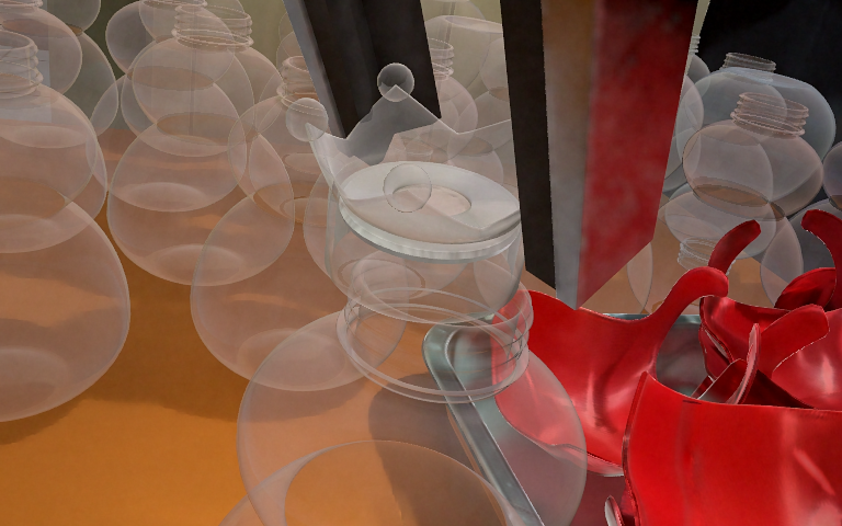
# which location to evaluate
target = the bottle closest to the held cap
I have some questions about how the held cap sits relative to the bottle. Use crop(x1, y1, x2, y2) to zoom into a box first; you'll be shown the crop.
crop(210, 0, 600, 390)
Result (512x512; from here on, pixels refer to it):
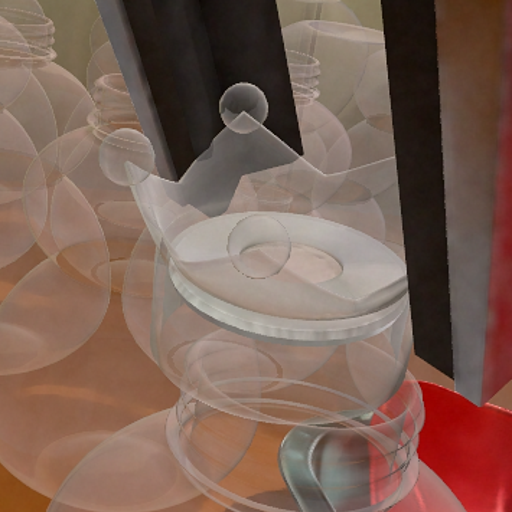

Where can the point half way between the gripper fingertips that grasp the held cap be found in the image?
(355, 252)

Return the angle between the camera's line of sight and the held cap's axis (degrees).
57.2

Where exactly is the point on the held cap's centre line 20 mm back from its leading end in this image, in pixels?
(296, 228)

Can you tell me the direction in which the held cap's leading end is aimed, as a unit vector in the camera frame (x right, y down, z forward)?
[-0.12, 0.83, 0.54]

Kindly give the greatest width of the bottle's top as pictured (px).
242

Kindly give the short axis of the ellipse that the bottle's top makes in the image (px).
105

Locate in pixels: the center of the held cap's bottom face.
(279, 347)

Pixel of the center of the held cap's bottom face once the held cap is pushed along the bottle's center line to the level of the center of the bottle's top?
(275, 368)

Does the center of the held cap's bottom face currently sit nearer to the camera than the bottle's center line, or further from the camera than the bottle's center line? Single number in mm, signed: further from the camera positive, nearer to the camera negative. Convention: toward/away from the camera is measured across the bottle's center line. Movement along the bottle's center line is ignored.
-1.2

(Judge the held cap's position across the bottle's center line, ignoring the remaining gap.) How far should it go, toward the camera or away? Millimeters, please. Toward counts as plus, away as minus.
-1.2 mm

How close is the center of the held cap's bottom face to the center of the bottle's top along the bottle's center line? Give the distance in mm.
3.6 mm

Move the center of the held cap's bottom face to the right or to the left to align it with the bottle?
Right

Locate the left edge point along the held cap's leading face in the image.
(152, 326)

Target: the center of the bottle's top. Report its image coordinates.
(305, 370)

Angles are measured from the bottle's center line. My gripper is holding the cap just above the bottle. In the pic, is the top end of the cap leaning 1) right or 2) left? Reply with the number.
2

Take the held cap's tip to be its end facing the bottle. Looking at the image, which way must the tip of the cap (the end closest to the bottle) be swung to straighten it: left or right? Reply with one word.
left

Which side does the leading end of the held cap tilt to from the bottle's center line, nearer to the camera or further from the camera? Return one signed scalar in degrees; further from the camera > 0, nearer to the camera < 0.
7.8

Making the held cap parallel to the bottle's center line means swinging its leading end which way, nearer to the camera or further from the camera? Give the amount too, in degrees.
7.8 degrees nearer

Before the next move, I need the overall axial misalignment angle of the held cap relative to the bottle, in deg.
8.0
